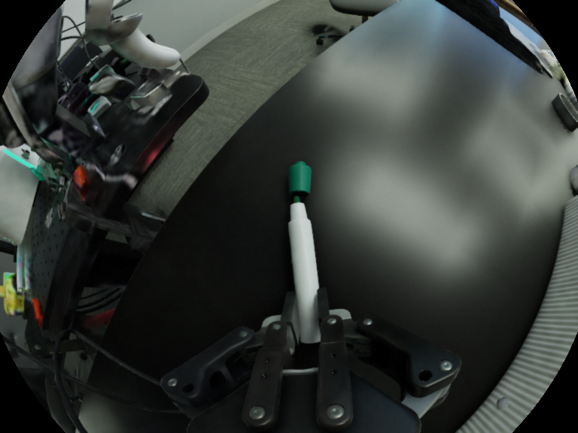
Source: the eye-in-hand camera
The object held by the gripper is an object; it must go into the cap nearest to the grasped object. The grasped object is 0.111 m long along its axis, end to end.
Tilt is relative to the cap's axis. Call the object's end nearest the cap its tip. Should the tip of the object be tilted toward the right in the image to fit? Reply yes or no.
yes

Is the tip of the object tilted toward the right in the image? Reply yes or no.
no

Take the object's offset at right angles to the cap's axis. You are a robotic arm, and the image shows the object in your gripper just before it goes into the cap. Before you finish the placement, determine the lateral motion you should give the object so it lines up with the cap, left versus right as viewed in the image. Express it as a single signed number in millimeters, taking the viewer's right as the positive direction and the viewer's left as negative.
+2.4 mm

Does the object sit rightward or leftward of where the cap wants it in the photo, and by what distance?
Leftward, 2.4 mm

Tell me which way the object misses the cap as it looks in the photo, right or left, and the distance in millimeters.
Left, 2.4 millimeters
